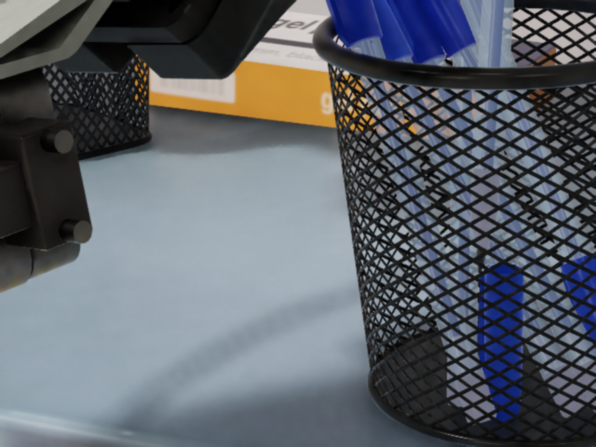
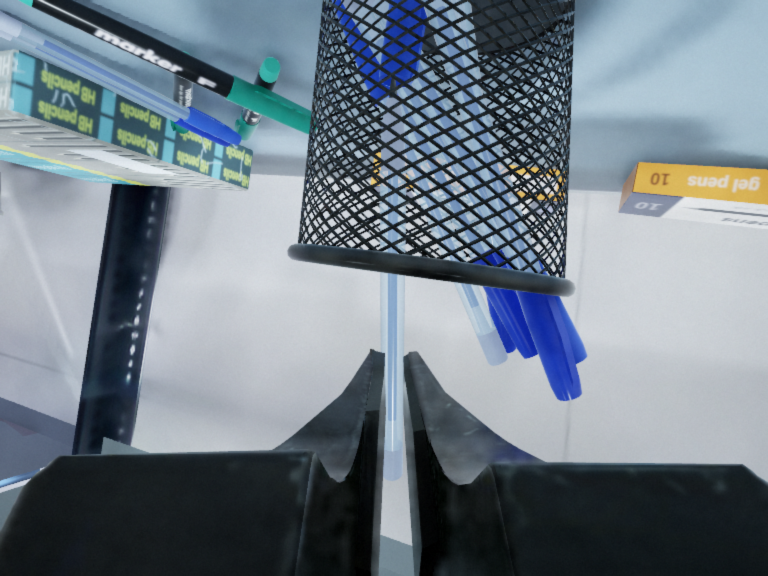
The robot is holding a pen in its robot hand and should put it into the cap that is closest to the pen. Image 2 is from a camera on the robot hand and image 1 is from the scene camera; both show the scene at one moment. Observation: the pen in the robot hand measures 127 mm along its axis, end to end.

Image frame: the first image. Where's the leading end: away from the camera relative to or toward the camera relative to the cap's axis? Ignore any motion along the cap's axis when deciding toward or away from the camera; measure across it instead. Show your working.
The first image: leading end at (480, 272), cap at (504, 269)
The second image: leading end at (393, 74), cap at (394, 82)
Let g be the gap along the axis, d the offset away from the first image's camera, and s the offset to the right in the first image
s ≈ -5.8 mm
In the first image it looks -0.9 mm out along the axis: 0.94 g + 0.34 d = -0.9
In the second image it looks -0.7 mm across the axis (right is positive): 0.68 d - 0.74 s = -0.7
Solving: g = 1.7 mm, d = -7.3 mm
Answer: Toward
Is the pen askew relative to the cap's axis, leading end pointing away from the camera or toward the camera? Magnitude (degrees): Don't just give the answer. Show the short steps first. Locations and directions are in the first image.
If it were straight, the pen would be seen about 70° from end-on
It's seen about 86° from end-on
Its rear end leans 86 - 70 = 16° away from the camera, so its leading end points toward the camera
Answer: Toward, 16°
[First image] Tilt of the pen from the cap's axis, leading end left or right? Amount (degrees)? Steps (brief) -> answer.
Leading end at (480, 272)
50 mm back along its center line: (494, 64)
If it were straight, that would be at (480, 70)
The difference has a component of 13.9 px right
At about 4.28 px/mm, that's 13.9 / 4.28 = 3.2 mm
Its rear end leans asin(3.2 / 50) = 4° that way, so its leading end points left
Answer: Left, 4°
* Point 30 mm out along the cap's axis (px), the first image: (504, 150)
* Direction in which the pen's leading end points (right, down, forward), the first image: [-0.06, 1.00, 0.05]
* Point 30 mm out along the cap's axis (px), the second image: (380, 186)
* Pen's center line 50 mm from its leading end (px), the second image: (392, 256)
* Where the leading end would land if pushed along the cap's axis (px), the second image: (394, 67)
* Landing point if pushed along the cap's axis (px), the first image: (480, 279)
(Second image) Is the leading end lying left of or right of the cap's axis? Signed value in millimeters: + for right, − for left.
-0.7
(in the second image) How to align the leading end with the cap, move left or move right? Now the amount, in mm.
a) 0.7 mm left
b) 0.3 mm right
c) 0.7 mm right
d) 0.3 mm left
c
